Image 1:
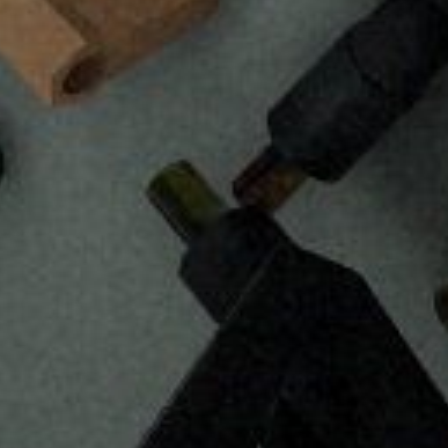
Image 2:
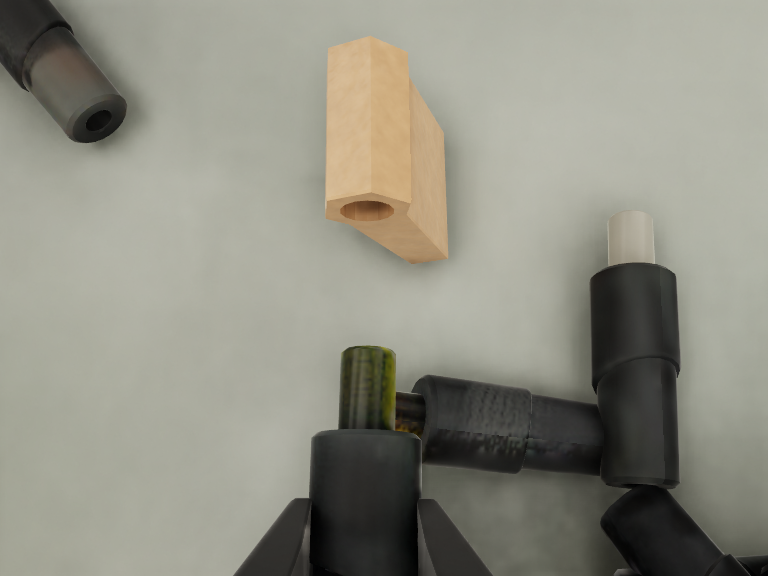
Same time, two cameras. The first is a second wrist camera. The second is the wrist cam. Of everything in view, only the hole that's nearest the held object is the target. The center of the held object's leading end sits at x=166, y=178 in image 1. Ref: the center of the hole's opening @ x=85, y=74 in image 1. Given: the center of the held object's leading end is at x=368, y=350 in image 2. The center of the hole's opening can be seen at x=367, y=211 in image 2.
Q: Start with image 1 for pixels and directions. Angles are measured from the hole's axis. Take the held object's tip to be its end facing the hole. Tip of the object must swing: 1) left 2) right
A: 1
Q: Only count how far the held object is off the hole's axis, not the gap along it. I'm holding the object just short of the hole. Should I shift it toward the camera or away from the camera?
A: I should shift it away from the camera.
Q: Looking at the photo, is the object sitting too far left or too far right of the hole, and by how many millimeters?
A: Too far left, 1.9 mm
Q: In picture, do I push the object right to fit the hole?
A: Yes
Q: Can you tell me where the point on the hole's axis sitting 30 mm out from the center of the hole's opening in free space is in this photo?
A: x=191, y=188
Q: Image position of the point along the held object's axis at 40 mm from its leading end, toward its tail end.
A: x=325, y=364
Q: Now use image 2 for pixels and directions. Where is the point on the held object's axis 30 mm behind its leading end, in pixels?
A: x=364, y=540
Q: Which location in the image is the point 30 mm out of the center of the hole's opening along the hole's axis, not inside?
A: x=367, y=374
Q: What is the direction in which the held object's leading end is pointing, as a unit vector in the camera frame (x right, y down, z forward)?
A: [0.02, -0.95, 0.30]
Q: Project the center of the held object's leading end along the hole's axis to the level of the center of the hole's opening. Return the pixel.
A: x=367, y=204
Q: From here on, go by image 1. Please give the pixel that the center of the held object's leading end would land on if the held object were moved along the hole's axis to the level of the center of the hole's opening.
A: x=72, y=76
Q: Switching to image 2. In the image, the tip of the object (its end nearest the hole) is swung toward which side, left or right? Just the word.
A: right
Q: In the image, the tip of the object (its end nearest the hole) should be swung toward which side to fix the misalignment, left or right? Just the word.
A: left
